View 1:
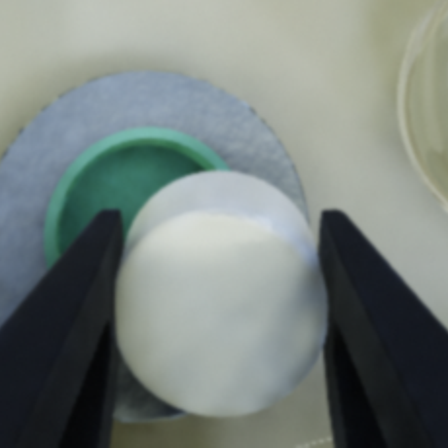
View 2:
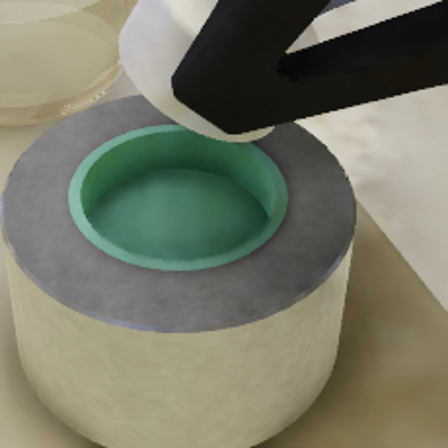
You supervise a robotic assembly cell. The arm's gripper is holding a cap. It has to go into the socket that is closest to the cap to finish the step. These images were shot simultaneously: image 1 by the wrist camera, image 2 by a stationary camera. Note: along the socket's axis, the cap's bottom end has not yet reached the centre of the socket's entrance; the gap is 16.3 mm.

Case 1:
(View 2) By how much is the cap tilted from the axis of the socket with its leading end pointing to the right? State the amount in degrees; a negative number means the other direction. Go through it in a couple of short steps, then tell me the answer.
Leading end at (200, 74)
10 mm back along its center line: (228, 31)
If it were straight, that would be at (201, 23)
The difference has a component of 27.2 px to the right
At about 6.13 px/mm, that's 27.2 / 6.13 = 4.4 mm
Its back end leans asin(4.4 / 10) = 26° that way, so its leading end points to the left
Answer: -26

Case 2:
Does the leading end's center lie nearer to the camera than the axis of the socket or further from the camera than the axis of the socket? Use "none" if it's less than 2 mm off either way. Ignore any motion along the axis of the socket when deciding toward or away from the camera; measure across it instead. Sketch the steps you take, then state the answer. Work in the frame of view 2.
Leading end at (200, 74), socket at (178, 189)
Gap along the axis ≈ 16.3 mm
Pushed straight in, it lands at (199, 149)
Its miss has a component of 40.3 px further from the camera
Scale that way ≈ 3.69 px/mm
Offset = 40.3 / 3.69 = 10.9 mm
Answer: Further

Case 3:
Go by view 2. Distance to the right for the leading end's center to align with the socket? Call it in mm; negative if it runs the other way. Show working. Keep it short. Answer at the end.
Leading end at (200, 74), socket at (178, 189)
Gap along the axis ≈ 16.3 mm
Pushed straight in, it lands at (199, 149)
Its miss has a component of 20.6 px to the right
Scale that way ≈ 5.75 px/mm
Offset = 20.6 / 5.75 = 3.6 mm
Answer: -3.6

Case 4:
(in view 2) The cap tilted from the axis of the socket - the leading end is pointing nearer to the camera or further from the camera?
Further
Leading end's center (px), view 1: (220, 265)
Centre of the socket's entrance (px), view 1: (149, 231)
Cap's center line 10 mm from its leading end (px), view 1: (219, 298)
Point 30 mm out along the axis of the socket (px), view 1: (164, 224)
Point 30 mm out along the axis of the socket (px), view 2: (178, 37)
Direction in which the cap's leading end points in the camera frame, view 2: [-0.44, 0.71, 0.55]
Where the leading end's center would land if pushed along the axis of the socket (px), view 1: (205, 264)

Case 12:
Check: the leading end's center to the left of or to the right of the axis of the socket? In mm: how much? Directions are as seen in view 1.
10.1 mm right

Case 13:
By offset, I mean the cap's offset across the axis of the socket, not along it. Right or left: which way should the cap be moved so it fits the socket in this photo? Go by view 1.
left
